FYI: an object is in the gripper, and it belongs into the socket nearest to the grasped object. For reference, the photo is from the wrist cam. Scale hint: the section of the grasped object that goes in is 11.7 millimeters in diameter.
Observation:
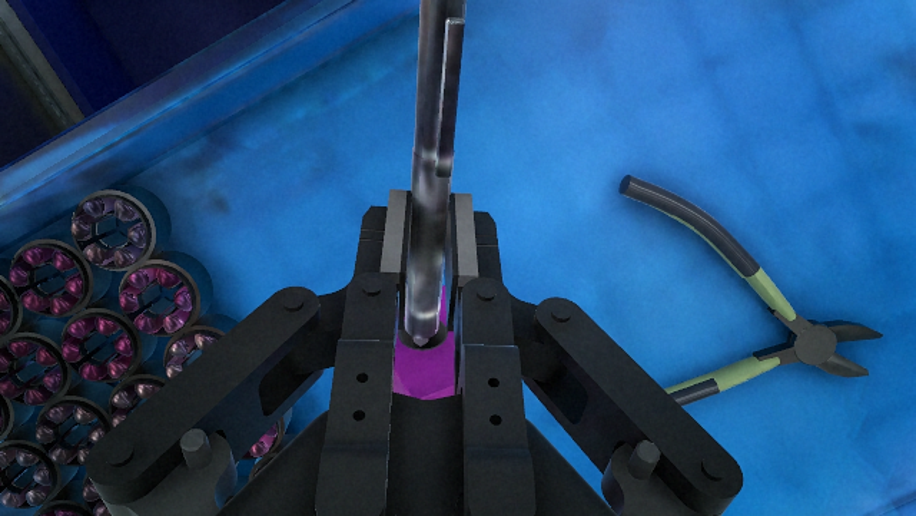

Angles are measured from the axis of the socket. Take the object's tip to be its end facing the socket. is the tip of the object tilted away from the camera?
yes
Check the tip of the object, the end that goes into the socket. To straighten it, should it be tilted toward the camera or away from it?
Toward the camera
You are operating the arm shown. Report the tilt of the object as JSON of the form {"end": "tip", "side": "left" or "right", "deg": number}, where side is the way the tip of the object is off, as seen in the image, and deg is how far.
{"end": "tip", "side": "left", "deg": 3}
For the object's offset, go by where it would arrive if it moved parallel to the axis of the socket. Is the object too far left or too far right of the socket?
left
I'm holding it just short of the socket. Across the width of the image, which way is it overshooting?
To the left.
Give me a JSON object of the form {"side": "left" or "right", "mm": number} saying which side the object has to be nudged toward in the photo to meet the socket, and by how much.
{"side": "right", "mm": 1.0}
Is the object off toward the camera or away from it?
toward
